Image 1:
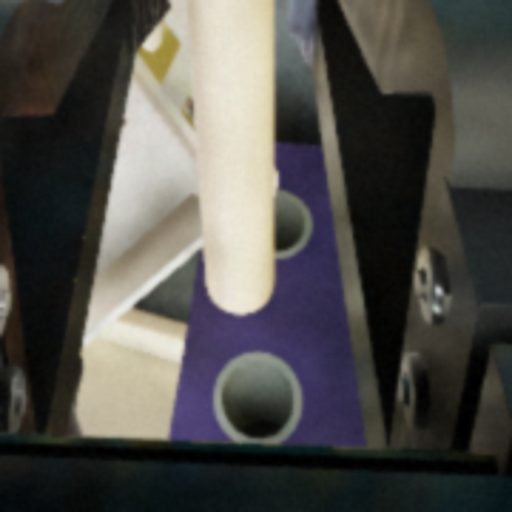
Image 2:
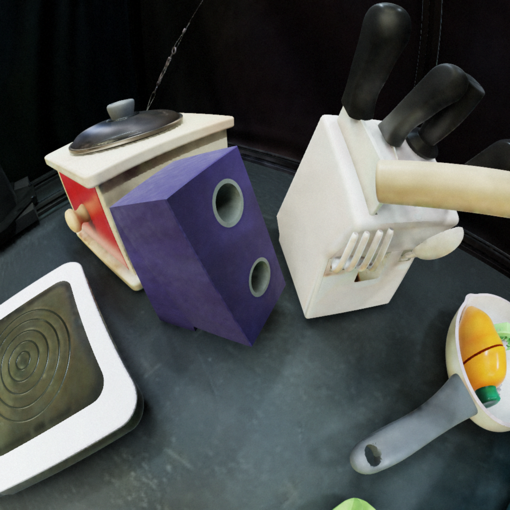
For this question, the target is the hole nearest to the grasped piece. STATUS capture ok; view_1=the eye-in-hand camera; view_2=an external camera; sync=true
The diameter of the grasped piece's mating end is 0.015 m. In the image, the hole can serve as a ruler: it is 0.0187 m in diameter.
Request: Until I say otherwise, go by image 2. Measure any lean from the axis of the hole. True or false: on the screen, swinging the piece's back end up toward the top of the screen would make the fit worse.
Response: False

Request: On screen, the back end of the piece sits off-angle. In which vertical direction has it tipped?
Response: Down

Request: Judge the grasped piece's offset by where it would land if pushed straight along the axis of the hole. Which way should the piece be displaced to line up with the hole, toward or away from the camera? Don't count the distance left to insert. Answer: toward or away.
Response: away

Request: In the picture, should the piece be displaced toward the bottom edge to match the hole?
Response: Yes

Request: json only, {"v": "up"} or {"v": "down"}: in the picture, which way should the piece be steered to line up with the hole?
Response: {"v": "down"}

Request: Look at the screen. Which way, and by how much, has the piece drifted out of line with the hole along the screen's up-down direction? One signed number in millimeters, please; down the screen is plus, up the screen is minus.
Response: -6.6 mm
